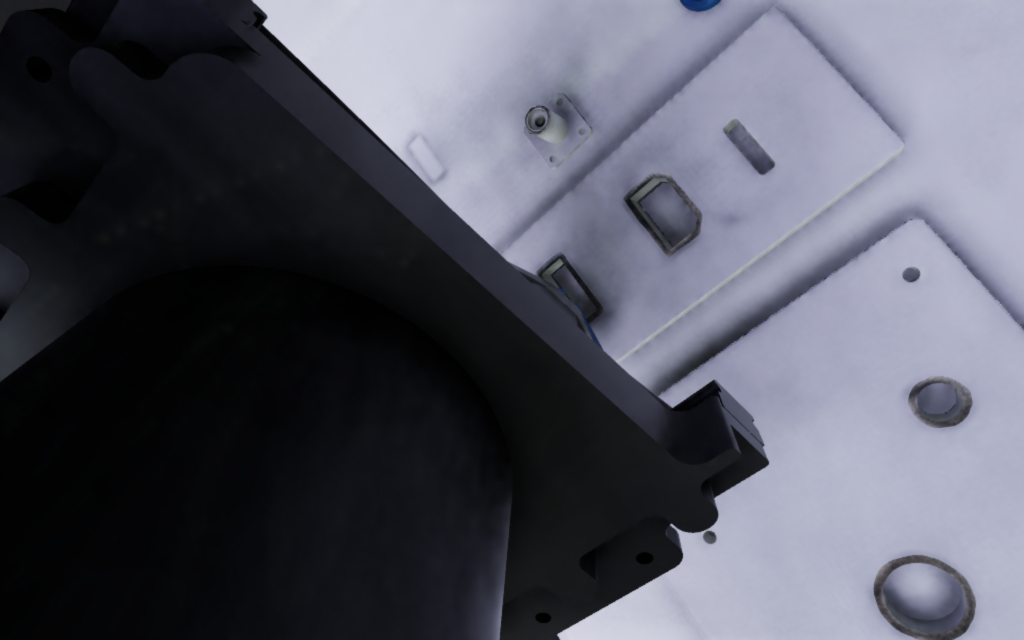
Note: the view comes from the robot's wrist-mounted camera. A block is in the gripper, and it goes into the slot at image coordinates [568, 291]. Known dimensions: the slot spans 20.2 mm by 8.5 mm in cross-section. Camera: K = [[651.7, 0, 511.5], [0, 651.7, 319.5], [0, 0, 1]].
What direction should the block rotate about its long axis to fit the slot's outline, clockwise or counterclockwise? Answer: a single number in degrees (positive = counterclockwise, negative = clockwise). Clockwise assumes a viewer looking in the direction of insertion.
1

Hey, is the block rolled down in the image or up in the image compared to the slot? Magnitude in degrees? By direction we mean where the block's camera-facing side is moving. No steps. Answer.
down, 1 degree

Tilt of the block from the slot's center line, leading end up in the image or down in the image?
down

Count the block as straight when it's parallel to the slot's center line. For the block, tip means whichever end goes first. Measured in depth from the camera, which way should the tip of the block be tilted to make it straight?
Away from the camera

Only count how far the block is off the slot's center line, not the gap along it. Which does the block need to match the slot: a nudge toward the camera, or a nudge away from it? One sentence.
It needs a nudge away from the camera.

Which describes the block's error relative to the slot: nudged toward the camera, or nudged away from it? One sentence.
It's nudged toward the camera.

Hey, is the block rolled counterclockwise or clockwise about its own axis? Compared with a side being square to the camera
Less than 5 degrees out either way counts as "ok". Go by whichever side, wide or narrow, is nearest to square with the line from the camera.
clockwise

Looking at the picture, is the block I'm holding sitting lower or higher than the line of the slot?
lower

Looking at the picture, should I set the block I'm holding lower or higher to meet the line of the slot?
higher

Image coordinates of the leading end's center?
(582, 334)

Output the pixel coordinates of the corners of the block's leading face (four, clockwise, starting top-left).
(562, 317), (578, 304), (605, 353), (587, 365)

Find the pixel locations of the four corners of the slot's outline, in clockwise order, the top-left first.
(539, 274), (559, 257), (598, 309), (577, 326)

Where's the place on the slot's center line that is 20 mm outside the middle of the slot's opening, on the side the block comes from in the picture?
(542, 292)

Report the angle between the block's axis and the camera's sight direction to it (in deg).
34 degrees

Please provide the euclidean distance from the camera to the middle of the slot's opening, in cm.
20.0 cm

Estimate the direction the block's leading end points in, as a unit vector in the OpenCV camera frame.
[0.60, 0.22, 0.77]

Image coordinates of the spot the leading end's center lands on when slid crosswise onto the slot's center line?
(562, 292)

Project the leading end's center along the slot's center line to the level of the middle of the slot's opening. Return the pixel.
(588, 333)
